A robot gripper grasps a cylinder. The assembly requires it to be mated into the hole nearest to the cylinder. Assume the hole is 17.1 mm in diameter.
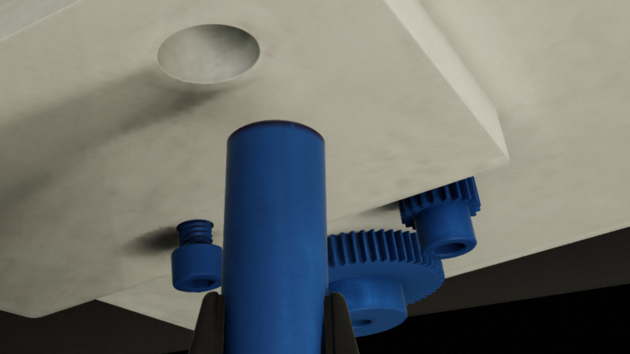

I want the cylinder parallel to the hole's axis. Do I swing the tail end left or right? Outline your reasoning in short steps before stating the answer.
Leading end at (276, 142)
30 mm back along its center line: (274, 324)
If it were straight, that would be at (299, 322)
The difference has a component of 25.0 px left
At about 6.9 px/mm, that's 25.0 / 6.9 = 3.6 mm
Its tail end leans asin(3.6 / 30) = 7° that way, so its leading end points right
So: Right
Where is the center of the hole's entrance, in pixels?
(208, 55)
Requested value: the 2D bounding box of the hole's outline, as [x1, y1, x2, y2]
[157, 25, 259, 83]
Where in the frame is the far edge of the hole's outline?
(213, 83)
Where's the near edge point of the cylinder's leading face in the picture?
(274, 118)
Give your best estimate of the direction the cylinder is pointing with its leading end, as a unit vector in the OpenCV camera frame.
[0.00, -0.89, 0.46]
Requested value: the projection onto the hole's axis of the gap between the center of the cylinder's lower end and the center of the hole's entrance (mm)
17.9 mm
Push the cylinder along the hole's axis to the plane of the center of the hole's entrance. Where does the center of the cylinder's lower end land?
(264, 51)
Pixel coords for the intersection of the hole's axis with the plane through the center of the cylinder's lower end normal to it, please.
(217, 147)
